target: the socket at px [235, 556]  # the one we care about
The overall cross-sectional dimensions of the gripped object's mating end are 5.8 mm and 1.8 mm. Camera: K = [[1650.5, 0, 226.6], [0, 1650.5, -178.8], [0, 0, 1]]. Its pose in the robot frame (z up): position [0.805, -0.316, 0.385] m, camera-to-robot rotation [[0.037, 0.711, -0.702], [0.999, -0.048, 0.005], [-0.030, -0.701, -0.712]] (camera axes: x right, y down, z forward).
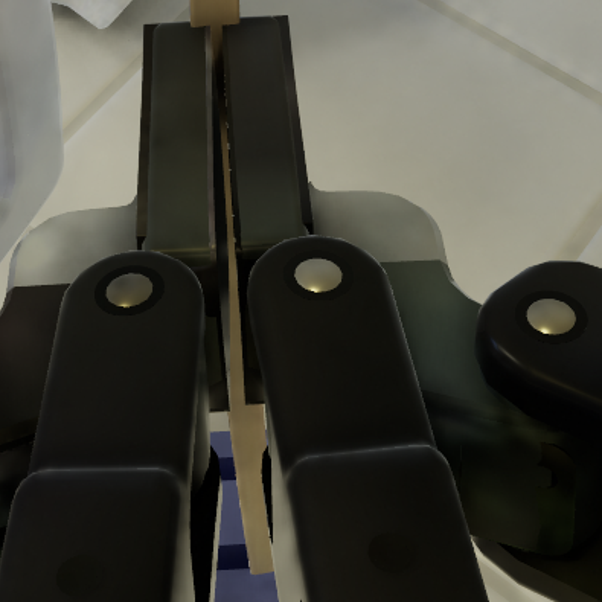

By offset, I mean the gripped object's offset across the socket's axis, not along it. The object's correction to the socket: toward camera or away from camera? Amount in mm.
Away from camera, 4.7 mm.
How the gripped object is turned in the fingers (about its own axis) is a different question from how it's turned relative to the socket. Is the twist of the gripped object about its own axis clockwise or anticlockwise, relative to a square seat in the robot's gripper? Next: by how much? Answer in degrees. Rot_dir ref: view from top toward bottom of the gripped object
6° anticlockwise
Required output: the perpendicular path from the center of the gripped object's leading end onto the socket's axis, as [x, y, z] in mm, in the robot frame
[-4.7, -5.2, 0.0]
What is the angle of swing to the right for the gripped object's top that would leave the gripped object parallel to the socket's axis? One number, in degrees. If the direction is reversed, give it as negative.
1
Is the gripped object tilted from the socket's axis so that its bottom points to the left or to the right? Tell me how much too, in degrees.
1° right
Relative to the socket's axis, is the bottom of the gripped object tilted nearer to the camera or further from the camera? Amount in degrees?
1° further
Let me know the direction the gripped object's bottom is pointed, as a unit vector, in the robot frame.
[-0.01, 0.02, -1.00]
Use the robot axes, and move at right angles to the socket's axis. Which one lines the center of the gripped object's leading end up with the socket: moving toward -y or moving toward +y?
-y
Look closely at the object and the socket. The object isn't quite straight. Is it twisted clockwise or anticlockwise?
anticlockwise
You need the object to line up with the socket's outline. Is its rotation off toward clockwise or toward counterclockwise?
It's off toward counterclockwise.
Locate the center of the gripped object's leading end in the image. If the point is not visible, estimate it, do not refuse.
(264,569)
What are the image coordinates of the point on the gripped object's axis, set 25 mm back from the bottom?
(260,515)
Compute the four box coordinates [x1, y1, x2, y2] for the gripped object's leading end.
[250, 563, 279, 575]
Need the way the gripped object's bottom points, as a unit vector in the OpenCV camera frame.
[0.05, 0.69, 0.72]
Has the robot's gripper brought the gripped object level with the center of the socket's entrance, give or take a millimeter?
no
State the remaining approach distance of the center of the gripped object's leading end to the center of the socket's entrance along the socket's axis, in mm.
5.8 mm
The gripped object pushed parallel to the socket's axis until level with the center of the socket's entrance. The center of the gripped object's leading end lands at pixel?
(265,581)
